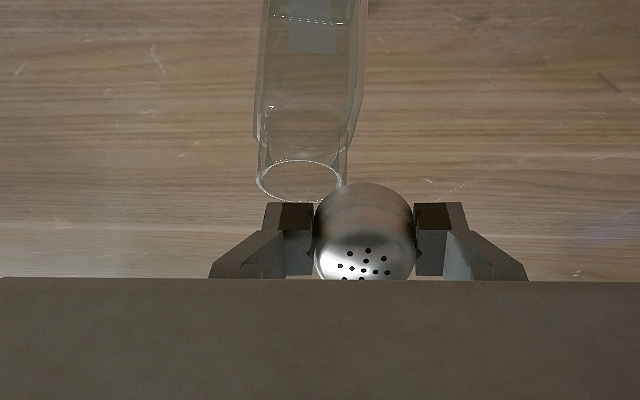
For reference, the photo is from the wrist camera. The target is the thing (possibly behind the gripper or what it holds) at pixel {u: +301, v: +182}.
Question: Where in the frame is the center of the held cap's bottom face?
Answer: (363, 225)
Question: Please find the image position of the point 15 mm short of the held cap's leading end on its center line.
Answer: (363, 254)
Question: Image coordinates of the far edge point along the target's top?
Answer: (302, 204)
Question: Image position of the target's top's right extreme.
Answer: (347, 183)
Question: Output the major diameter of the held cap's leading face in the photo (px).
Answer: 101
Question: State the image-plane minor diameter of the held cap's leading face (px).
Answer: 81
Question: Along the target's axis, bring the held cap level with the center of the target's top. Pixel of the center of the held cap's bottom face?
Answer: (363, 190)
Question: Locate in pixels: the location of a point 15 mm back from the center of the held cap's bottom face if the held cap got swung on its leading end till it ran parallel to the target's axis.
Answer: (363, 268)
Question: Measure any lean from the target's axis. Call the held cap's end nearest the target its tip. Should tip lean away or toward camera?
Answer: toward
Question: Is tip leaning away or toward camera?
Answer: away
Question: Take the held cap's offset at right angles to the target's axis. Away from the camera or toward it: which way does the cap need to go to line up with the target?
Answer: toward
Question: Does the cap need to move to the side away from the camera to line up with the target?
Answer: No
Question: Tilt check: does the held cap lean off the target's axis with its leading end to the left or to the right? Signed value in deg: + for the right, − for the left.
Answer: 1.2
